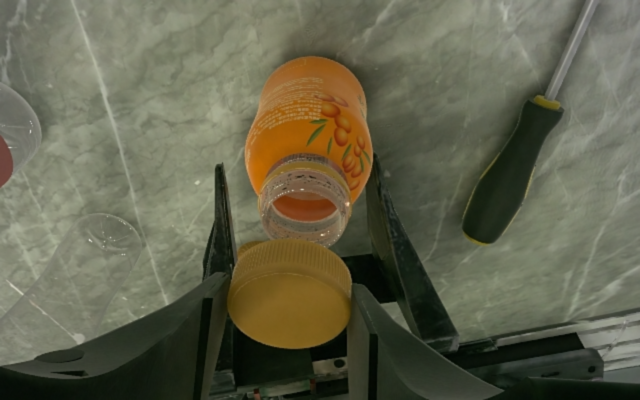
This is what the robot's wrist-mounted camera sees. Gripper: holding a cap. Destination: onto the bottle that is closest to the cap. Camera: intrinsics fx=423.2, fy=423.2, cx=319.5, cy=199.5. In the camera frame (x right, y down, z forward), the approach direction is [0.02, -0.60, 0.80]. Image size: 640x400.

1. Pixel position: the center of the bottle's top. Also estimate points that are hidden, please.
(303, 222)
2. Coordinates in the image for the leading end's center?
(292, 282)
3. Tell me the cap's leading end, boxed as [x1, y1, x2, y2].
[233, 238, 351, 320]
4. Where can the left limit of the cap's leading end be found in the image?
(232, 277)
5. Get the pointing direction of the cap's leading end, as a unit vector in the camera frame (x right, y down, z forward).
[0.04, -0.59, 0.81]
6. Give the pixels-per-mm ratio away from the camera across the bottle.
1.9
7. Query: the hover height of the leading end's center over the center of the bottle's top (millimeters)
34.5
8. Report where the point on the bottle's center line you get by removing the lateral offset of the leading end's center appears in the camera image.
(298, 287)
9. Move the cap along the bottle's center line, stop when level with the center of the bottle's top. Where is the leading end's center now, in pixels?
(298, 218)
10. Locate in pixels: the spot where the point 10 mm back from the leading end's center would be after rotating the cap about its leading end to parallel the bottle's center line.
(289, 306)
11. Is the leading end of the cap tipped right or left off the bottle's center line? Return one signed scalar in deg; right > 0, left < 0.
+1
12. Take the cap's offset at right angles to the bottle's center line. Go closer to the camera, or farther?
Farther.
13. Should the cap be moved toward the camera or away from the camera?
away from the camera
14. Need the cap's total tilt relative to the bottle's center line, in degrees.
1
